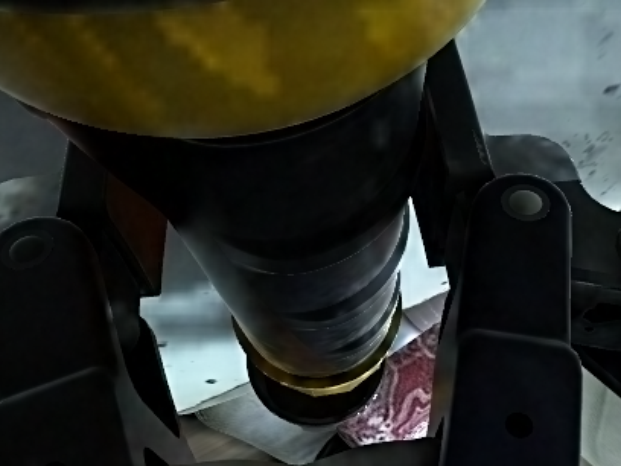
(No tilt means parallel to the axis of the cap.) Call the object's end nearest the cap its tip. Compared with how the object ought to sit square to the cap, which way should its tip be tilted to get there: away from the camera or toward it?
Toward it
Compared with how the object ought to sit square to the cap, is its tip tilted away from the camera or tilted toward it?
Away from the camera
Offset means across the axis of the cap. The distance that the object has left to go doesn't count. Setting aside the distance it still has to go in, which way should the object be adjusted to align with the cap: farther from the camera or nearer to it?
Nearer
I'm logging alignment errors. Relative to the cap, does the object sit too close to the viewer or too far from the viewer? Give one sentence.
It sits too far from the viewer.
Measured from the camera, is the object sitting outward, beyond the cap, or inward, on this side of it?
Outward
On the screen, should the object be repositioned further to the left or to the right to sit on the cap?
It should be repositioned further to the left.
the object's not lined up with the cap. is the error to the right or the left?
to the right
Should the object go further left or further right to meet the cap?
left
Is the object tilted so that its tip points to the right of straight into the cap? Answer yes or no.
yes
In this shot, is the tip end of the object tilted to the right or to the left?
It's tilted to the right.
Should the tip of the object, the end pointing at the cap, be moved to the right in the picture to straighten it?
No
